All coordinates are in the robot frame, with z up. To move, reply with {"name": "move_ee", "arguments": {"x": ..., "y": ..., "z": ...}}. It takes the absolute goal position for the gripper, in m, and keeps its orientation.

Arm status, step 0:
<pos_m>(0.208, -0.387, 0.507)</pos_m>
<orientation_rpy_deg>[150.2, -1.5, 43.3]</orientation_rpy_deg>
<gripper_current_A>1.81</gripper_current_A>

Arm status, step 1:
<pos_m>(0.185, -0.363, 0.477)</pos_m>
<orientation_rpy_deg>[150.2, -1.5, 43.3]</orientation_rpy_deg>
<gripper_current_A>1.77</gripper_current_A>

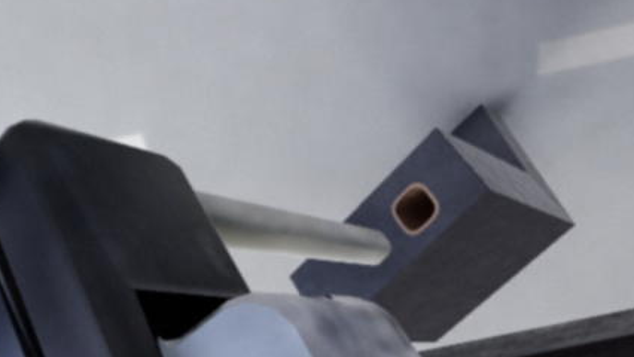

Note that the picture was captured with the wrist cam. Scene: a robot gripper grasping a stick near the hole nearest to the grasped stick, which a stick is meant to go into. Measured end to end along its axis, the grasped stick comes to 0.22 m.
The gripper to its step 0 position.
{"name": "move_ee", "arguments": {"x": 0.208, "y": -0.387, "z": 0.507}}
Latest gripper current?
1.77 A
